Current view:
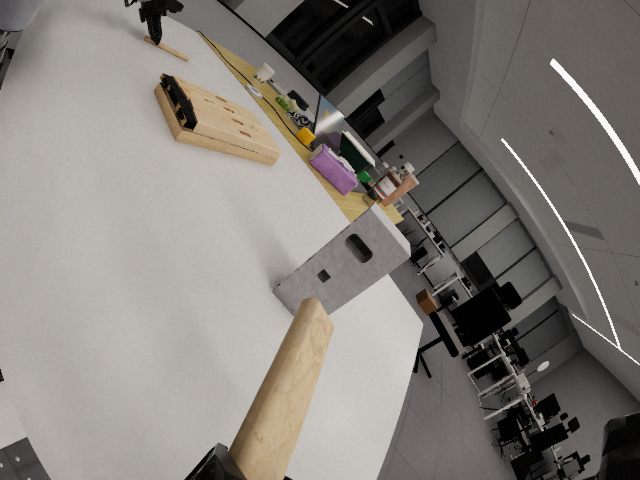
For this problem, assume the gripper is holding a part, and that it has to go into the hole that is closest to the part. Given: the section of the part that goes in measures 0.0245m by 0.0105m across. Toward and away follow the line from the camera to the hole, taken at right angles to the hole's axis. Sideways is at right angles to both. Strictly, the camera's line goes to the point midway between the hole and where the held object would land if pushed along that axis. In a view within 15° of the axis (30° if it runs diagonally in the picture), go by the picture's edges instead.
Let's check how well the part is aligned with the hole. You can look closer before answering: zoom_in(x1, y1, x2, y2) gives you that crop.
zoom_in(170, 170, 480, 480)
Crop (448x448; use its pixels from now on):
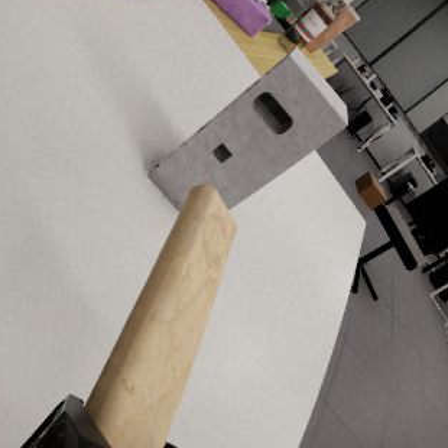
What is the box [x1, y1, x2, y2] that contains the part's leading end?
[190, 182, 237, 233]
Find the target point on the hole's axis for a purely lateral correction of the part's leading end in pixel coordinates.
(215, 210)
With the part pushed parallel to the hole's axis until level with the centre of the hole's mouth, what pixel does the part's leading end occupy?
(272, 113)
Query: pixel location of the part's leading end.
(214, 209)
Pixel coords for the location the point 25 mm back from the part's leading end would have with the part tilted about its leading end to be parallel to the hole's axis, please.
(191, 246)
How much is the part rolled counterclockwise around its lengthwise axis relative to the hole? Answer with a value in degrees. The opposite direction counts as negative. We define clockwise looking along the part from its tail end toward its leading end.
-20
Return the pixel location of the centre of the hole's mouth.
(272, 113)
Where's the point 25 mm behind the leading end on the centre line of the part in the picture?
(195, 259)
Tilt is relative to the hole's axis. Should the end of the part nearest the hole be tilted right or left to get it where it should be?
right
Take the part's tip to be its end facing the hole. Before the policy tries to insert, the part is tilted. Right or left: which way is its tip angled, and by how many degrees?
Left, 7 degrees
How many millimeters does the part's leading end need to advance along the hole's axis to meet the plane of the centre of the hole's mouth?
Hard to tell at this size: probably 122 to 149 mm. A closer look would help.
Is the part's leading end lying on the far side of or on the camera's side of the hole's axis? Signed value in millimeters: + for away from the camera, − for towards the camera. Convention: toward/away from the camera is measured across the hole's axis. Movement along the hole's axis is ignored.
0
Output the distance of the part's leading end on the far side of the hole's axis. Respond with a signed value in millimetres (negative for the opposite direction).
0
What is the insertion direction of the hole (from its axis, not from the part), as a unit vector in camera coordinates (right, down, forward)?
[0.28, -0.24, 0.93]
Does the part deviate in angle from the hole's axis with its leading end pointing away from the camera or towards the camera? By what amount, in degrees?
10° towards
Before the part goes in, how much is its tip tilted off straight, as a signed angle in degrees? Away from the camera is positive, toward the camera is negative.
-10°
